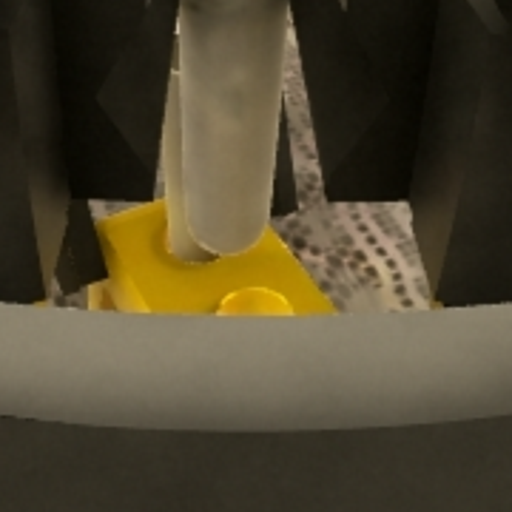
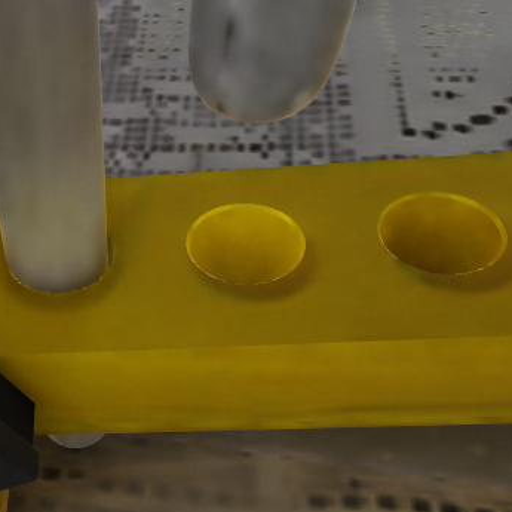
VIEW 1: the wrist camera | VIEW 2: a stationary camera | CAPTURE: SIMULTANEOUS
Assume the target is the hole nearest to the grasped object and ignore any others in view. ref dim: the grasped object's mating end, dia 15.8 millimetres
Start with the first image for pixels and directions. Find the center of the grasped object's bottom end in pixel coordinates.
(226, 233)
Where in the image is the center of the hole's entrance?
(255, 317)
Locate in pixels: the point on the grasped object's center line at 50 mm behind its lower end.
(233, 19)
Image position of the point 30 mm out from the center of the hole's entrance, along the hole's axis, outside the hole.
(261, 225)
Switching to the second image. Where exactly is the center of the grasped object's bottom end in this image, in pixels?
(252, 95)
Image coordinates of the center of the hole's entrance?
(245, 242)
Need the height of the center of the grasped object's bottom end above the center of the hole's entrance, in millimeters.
28 mm
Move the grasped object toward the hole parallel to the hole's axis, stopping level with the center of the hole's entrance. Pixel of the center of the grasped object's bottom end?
(226, 271)
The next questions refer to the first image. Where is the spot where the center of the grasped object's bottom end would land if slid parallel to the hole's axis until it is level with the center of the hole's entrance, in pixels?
(224, 316)
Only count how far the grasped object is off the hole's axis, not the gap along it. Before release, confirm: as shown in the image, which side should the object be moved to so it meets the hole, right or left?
Right
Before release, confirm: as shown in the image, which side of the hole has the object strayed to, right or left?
Left
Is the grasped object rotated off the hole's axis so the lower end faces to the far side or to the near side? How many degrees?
Far side, 3°
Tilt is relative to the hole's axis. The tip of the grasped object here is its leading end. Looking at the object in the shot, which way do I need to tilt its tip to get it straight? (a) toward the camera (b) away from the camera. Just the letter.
a
